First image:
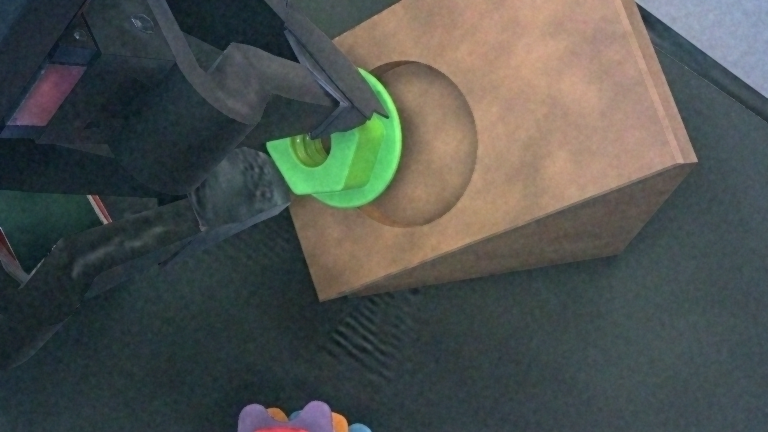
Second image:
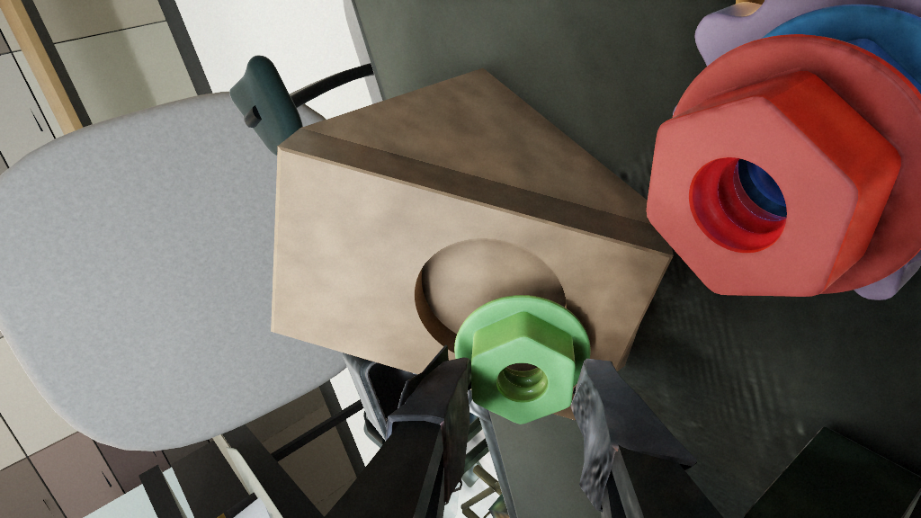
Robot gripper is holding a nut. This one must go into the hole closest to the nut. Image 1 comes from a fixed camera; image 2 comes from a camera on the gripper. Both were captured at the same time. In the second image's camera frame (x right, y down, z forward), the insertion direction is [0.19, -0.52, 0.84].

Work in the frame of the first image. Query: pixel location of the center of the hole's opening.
(401, 144)

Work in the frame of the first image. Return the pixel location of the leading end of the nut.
(343, 136)

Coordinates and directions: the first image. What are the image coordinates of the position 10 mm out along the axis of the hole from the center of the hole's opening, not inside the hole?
(379, 145)

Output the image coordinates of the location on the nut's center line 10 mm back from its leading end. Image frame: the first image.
(317, 139)

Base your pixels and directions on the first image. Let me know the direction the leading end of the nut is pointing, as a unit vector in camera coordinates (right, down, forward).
[0.57, -0.16, 0.81]

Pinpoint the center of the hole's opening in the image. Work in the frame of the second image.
(488, 305)

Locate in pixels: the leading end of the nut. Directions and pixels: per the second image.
(521, 349)

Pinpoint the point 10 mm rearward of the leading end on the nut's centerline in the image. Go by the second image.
(522, 375)

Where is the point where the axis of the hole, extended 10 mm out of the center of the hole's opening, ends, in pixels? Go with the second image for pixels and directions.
(482, 329)

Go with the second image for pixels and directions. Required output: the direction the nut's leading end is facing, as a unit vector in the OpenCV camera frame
[0.08, -0.49, 0.87]

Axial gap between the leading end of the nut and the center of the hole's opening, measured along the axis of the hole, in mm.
5.2 mm

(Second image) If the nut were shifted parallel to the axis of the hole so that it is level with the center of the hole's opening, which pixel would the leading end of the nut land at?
(523, 336)

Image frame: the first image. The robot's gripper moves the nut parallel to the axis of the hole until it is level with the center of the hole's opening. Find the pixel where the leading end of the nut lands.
(355, 136)

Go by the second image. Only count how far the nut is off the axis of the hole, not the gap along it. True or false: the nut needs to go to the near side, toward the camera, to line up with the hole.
True

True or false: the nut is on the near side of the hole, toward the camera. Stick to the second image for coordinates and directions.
False

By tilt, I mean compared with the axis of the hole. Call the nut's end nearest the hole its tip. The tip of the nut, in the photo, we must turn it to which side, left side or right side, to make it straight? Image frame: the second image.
right

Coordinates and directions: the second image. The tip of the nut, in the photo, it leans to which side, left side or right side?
left

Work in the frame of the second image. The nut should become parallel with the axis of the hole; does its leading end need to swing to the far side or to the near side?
near side

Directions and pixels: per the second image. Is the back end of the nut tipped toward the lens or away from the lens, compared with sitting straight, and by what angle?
Toward the lens, 3°

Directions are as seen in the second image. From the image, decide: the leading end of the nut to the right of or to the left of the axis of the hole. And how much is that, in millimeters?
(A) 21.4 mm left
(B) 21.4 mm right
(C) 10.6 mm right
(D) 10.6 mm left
C

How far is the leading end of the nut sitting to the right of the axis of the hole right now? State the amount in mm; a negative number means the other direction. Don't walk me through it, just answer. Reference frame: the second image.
10.6
